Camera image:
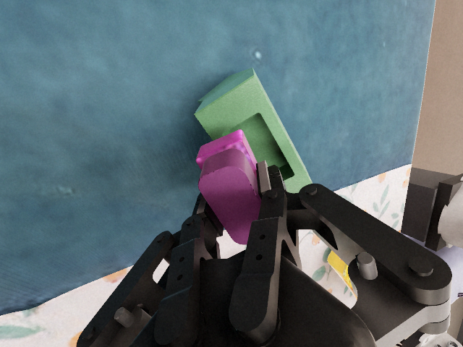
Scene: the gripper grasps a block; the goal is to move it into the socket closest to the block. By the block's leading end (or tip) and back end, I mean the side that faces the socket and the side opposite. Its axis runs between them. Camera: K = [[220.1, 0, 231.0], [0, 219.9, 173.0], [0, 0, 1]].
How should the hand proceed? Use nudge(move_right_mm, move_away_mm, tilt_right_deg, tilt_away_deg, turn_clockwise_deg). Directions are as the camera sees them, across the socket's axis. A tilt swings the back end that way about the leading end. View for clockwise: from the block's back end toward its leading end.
nudge(17.0, -1.1, -1, 0, -7)
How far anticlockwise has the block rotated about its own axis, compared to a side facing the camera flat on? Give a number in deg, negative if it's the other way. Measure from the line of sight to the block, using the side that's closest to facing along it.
+25
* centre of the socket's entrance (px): (260, 155)
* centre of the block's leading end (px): (239, 173)
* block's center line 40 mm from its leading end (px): (238, 209)
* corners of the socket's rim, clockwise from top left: (221, 134), (259, 111), (295, 175), (260, 191)
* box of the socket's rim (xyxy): [221, 111, 295, 191]
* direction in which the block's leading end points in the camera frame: [0.04, -0.53, 0.85]
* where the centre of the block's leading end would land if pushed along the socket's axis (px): (240, 157)
